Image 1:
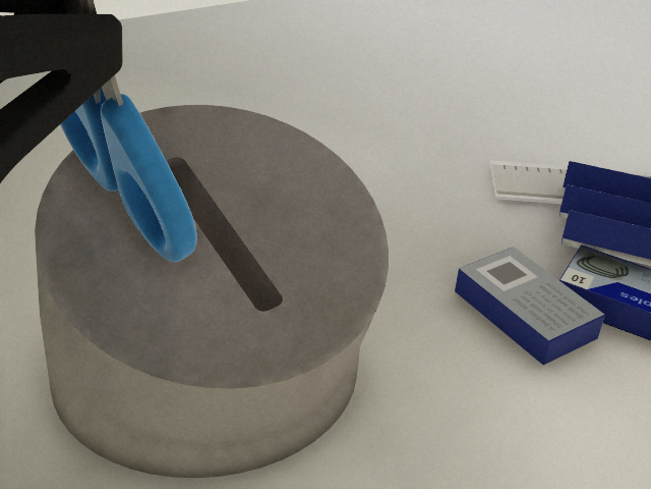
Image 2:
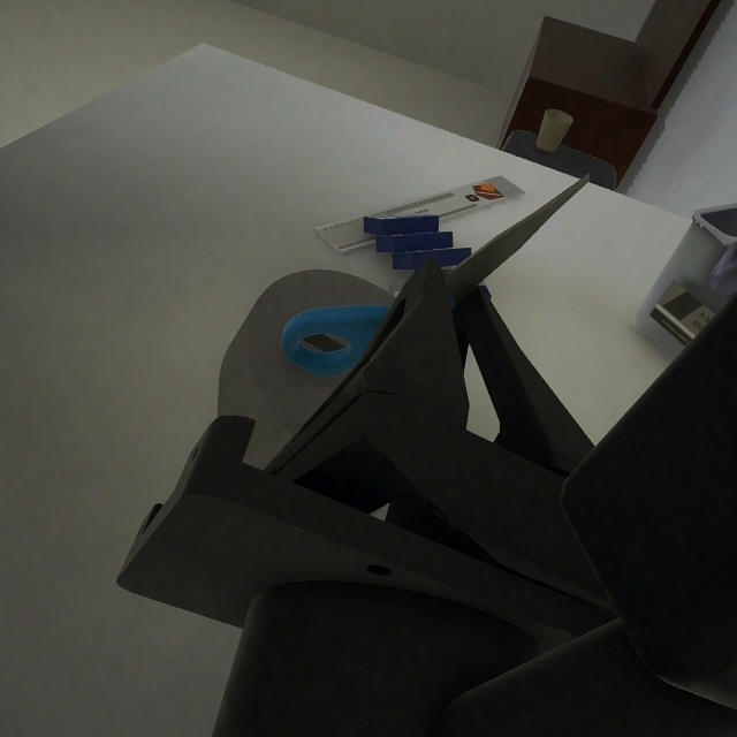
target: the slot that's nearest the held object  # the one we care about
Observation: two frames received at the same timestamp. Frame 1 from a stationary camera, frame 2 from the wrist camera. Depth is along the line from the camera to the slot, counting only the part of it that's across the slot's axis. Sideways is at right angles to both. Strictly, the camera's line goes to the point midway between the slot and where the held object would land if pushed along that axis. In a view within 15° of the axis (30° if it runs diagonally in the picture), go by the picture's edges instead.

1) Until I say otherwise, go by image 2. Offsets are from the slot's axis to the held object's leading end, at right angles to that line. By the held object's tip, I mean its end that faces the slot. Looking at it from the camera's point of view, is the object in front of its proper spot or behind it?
front

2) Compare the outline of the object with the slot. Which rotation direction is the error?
Counterclockwise

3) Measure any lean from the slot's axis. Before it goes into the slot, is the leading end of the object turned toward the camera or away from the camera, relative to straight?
away

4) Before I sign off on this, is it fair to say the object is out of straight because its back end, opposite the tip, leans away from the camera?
No

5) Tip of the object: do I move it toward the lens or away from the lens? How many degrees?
Toward the lens, 11°

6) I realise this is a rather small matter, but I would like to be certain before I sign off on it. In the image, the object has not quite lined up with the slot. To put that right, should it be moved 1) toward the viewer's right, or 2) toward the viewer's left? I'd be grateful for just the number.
1
